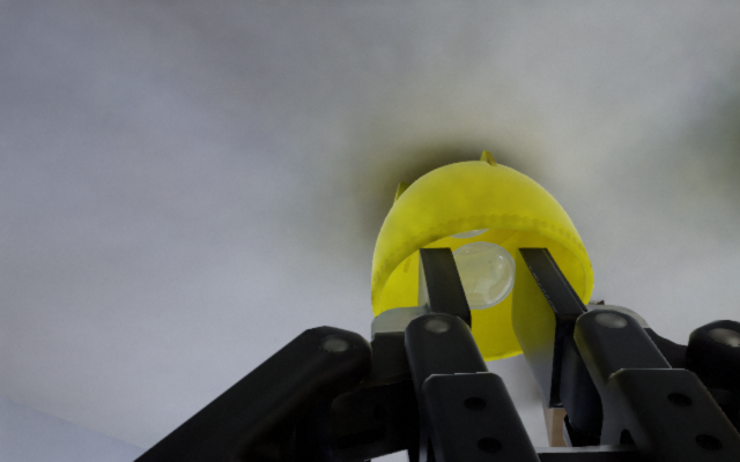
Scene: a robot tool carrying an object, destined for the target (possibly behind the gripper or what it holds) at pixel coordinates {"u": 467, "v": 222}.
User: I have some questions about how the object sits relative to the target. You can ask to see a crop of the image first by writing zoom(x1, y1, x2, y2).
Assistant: zoom(360, 140, 560, 340)
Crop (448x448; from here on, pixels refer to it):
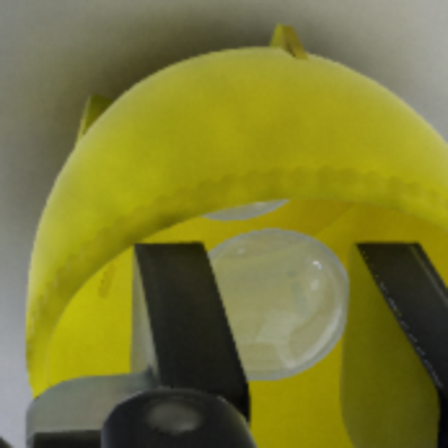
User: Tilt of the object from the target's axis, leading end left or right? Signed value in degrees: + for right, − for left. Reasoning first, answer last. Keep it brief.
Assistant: Leading end at (261, 291)
10 mm back along its center line: (275, 352)
If it were straight, that would be at (274, 361)
The difference has a component of 2.5 px right
At about 9.52 px/mm, that's 2.5 / 9.52 = 0.3 mm
Its back end leans asin(0.3 / 10) = 2° that way, so its leading end points left
Answer: -2
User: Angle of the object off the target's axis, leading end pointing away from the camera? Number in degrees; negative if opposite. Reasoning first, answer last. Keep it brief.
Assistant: If it were straight, the object would be seen about 49° from end-on
It's seen about 42° from end-on
Its back end leans 49 - 42 = 7° toward the camera, so its leading end points away from the camera
Answer: 7
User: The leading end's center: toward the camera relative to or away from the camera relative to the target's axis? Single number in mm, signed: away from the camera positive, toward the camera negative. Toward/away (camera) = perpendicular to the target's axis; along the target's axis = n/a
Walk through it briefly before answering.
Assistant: Leading end at (261, 291), target at (240, 186)
Gap along the axis ≈ 25.5 mm
Pushed straight on, it lands at (231, 135)
Its miss has a component of 51.8 px toward the camera
Scale that way ≈ 5.74 px/mm
Offset = 51.8 / 5.74 = 9.0 mm
Answer: -9.0
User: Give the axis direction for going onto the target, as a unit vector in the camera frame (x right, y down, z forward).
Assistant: [-0.04, -0.71, 0.71]
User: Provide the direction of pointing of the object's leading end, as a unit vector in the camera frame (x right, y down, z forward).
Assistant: [-0.03, -0.61, 0.79]
